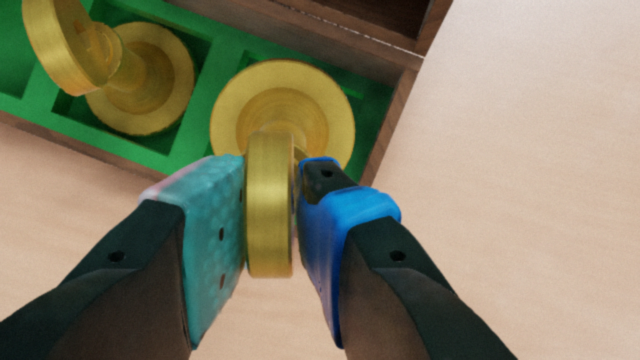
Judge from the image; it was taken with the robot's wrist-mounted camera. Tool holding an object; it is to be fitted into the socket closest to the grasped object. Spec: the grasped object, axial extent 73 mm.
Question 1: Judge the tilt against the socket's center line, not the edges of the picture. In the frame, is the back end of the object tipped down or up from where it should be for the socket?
down
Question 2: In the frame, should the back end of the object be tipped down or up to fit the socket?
up
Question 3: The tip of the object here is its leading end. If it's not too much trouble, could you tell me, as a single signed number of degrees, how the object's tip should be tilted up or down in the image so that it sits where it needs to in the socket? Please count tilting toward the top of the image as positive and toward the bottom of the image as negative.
-19.8°
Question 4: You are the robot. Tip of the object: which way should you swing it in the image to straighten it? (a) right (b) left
a
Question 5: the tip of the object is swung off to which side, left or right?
left
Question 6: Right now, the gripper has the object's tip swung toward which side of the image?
Left
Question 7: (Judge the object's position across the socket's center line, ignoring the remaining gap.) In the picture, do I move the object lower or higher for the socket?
Move it higher in the picture.
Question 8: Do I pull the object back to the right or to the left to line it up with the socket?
left
